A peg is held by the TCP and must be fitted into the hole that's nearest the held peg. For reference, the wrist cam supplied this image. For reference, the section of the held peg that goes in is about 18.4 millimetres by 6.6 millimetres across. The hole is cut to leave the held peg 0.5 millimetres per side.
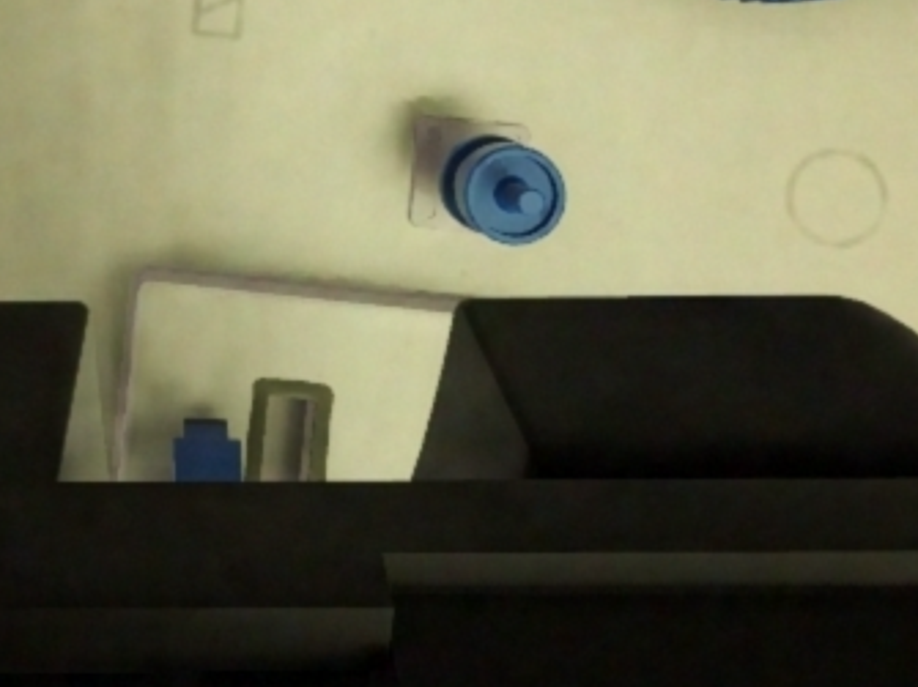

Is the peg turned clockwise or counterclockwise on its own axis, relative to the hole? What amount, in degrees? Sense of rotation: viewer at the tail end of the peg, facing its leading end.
Counterclockwise, 5°
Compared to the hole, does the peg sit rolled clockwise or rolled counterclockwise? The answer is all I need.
Counterclockwise
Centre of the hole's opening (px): (286, 460)
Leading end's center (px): (204, 477)
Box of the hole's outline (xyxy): [255, 394, 317, 527]
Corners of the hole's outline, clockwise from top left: (267, 394), (317, 399), (304, 527), (255, 521)
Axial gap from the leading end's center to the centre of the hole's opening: 1.2 mm
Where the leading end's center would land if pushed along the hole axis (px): (204, 474)
